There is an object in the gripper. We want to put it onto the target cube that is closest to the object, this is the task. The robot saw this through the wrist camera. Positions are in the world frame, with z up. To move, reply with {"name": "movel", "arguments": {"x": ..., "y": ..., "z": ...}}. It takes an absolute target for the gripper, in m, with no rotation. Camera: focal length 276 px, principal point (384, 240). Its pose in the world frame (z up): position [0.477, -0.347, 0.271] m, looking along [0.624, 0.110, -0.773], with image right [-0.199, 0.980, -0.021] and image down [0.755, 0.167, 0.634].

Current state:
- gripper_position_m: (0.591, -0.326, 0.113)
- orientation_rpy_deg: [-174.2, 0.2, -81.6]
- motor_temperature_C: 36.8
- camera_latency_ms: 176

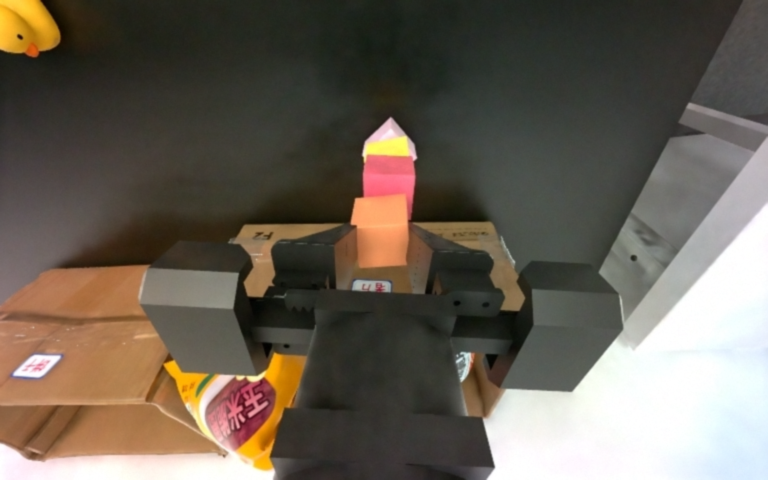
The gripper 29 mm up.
{"name": "movel", "arguments": {"x": 0.591, "y": -0.326, "z": 0.142}}

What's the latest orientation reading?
[-174.2, 0.2, -81.6]

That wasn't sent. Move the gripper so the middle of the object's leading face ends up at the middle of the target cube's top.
{"name": "movel", "arguments": {"x": 0.577, "y": -0.325, "z": 0.111}}
